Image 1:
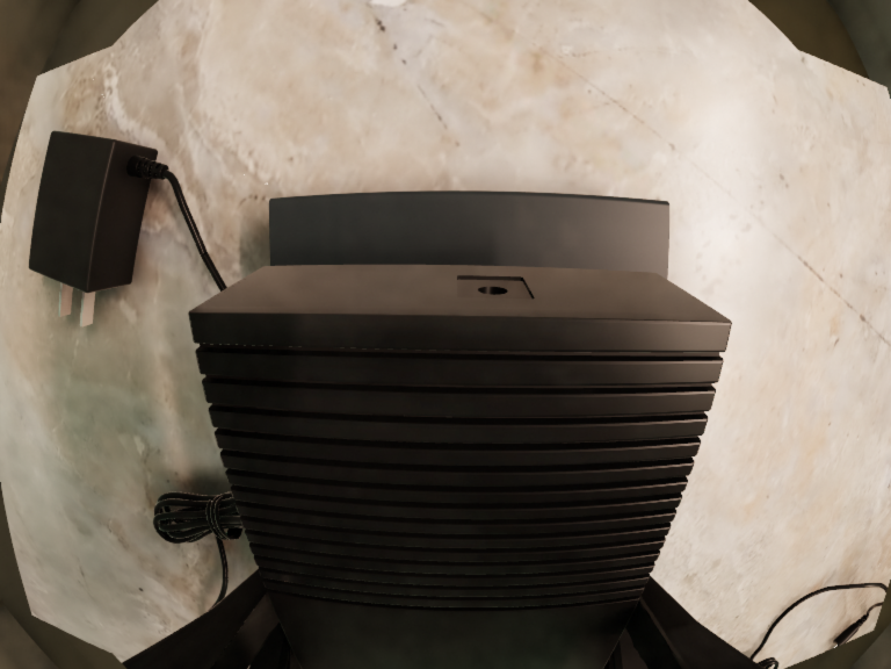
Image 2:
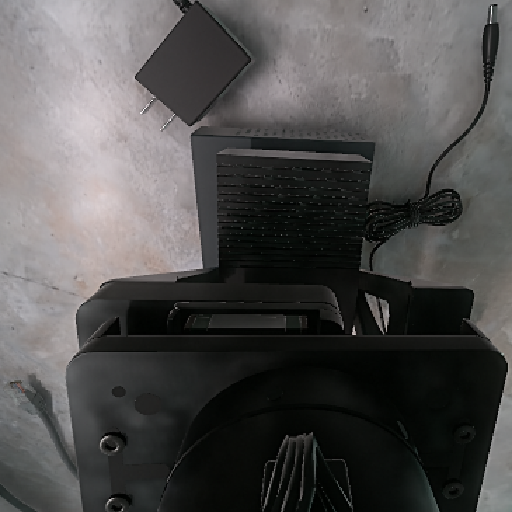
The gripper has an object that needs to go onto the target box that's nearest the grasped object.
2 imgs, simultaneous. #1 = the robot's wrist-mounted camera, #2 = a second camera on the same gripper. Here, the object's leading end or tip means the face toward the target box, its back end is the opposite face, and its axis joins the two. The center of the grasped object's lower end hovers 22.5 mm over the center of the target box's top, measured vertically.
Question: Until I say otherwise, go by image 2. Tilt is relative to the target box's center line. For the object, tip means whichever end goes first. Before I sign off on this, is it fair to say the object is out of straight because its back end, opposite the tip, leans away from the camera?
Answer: No
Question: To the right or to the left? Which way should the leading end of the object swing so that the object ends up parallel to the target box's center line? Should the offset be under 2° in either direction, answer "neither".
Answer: neither
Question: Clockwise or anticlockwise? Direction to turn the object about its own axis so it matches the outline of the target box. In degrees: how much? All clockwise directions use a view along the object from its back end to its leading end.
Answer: 0.8° anticlockwise
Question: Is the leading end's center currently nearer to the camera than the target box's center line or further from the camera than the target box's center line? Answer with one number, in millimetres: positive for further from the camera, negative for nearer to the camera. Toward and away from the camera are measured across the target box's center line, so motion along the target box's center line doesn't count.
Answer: -6.0
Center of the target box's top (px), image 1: [468, 494]
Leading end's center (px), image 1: [453, 564]
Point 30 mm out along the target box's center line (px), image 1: [472, 566]
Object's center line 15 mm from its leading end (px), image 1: [452, 615]
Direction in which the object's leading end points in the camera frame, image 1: [0.03, -0.36, 0.93]
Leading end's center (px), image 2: [288, 275]
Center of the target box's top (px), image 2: [282, 261]
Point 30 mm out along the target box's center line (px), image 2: [280, 292]
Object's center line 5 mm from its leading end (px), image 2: [288, 280]
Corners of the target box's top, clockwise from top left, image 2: [188, 134], [376, 142], [346, 349], [210, 350]
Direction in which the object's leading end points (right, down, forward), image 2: [-0.08, -0.26, 0.96]
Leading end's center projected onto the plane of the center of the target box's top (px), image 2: [288, 253]
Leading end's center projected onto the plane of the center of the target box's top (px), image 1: [453, 512]
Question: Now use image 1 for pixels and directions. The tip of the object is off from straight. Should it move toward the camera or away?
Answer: away
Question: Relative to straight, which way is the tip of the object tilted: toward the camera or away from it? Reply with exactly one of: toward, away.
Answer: toward
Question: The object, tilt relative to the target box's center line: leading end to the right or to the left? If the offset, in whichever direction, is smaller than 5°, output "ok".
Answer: ok
